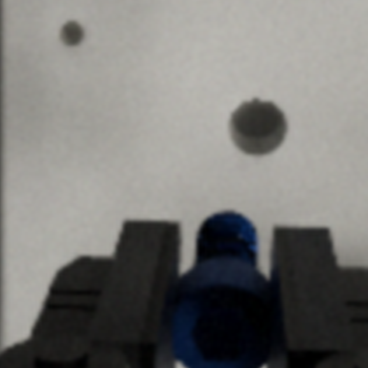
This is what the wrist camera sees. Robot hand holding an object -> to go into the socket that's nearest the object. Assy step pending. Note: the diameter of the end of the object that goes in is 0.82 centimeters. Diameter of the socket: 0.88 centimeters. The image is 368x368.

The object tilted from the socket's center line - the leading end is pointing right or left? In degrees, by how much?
1° right

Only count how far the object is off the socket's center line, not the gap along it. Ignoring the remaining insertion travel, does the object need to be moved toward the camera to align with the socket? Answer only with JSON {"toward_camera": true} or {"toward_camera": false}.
{"toward_camera": true}
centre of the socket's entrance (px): [257, 127]
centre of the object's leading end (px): [227, 238]
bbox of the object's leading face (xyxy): [196, 209, 257, 266]
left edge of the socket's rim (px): [228, 128]
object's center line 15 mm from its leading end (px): [224, 285]
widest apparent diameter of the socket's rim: 57 px
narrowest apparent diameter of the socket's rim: 54 px
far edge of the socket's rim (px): [257, 155]
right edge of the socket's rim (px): [286, 127]
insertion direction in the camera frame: [0.03, -0.27, 0.96]
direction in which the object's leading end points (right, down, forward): [0.04, -0.29, 0.96]
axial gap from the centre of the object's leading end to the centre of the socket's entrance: 0.0272 m
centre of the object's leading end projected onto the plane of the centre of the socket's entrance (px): [228, 173]
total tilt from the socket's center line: 1°
